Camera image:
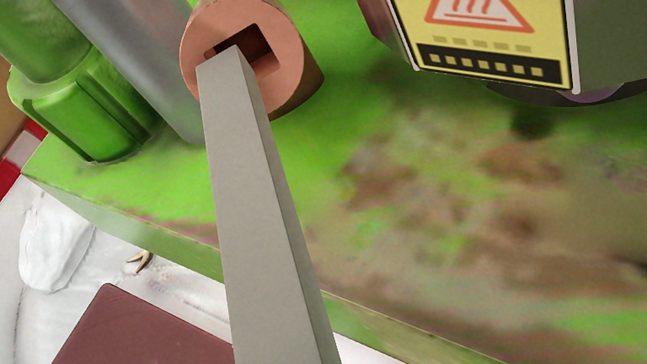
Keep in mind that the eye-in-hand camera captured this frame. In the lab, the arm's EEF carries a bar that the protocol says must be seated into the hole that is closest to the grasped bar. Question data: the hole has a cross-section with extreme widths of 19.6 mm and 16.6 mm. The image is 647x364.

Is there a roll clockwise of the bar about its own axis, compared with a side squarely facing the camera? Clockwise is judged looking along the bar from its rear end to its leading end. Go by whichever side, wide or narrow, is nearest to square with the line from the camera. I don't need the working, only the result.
no
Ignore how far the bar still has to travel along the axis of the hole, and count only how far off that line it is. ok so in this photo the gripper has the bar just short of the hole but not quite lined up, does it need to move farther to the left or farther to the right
farther to the right
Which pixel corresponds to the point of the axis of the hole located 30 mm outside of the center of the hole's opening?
[244, 85]
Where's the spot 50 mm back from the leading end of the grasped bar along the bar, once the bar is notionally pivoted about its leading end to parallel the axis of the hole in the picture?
[223, 119]
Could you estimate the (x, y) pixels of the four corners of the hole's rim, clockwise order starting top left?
[201, 53], [255, 21], [282, 67], [230, 97]
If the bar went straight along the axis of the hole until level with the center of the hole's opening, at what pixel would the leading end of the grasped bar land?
[225, 68]
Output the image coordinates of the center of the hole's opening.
[242, 60]
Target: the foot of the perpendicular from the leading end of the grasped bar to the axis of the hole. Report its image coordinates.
[242, 62]
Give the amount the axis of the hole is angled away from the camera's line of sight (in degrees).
13°
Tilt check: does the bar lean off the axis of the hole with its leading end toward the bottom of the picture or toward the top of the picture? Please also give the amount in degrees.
up, 12°
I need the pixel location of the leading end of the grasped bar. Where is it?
[225, 69]
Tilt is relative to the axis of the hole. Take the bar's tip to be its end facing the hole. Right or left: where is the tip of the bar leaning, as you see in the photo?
left
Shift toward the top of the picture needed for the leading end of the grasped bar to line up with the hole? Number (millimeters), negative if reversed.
2
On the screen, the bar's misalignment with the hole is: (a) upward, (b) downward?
(b) downward
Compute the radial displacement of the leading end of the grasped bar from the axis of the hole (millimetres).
6 mm
